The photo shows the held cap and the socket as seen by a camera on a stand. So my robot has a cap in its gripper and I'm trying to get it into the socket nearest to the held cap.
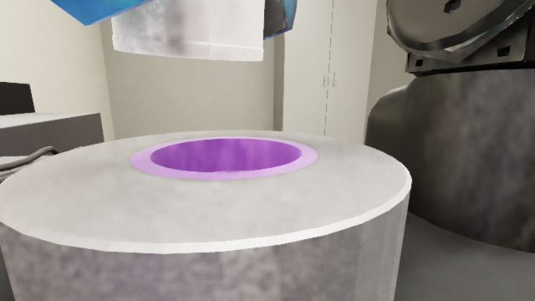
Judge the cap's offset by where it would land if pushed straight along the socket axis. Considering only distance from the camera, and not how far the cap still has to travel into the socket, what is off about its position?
It is too far from the camera

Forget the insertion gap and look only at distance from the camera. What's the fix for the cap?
Move it toward the camera.

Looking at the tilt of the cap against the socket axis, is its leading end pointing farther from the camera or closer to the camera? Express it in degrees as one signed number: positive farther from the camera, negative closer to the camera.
11

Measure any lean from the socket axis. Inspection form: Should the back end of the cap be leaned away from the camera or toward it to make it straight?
The back end should be leaned 11° away from the camera.

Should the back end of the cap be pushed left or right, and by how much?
Left, 2°

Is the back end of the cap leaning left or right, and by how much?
Right, 2°

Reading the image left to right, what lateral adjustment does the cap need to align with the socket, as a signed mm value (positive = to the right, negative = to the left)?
+9 mm

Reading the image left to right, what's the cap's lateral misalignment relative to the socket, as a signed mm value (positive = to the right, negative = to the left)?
-9 mm
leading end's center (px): (194, 54)
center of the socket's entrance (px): (229, 150)
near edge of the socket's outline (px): (236, 172)
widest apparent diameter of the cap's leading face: 148 px
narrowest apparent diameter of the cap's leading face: 6 px
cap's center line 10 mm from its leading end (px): (193, 16)
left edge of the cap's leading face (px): (118, 49)
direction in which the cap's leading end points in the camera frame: [-0.08, 0.92, 0.39]
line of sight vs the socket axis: 78°
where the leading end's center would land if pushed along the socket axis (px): (199, 149)
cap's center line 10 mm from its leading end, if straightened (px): (192, 18)
